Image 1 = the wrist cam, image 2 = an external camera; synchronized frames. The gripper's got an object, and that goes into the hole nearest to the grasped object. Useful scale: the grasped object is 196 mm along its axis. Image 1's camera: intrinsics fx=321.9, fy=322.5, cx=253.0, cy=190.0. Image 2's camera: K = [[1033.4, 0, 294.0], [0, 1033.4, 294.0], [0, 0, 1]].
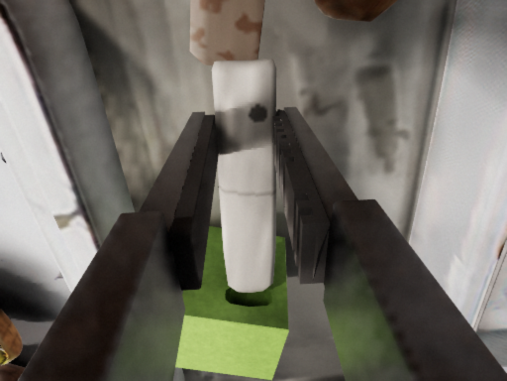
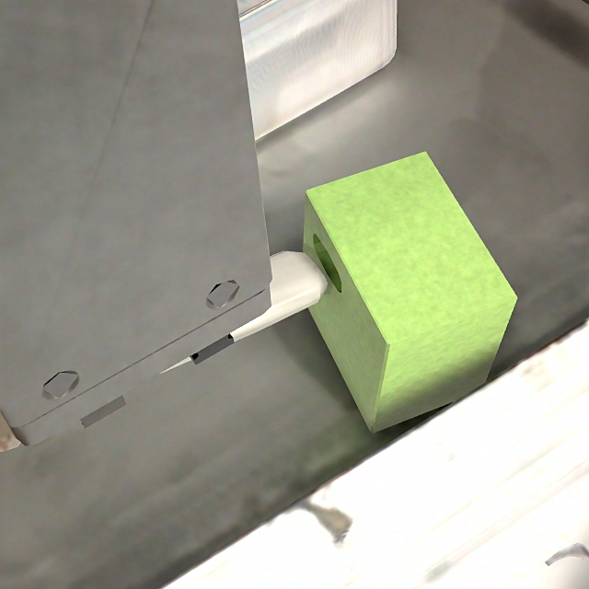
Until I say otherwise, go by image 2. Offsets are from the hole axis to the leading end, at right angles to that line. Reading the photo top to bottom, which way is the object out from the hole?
Toward the bottom

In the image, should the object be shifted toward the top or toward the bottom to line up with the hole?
Toward the top

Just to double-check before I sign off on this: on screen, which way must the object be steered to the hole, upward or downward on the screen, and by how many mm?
Upward, 0.8 mm

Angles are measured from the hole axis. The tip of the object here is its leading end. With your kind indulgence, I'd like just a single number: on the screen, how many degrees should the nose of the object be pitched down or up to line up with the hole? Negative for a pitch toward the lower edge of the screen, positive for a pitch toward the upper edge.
-4°

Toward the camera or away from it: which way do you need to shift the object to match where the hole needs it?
Toward

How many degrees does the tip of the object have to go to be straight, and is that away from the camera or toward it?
9°, toward the camera

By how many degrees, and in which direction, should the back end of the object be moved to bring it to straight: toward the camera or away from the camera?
9°, away from the camera
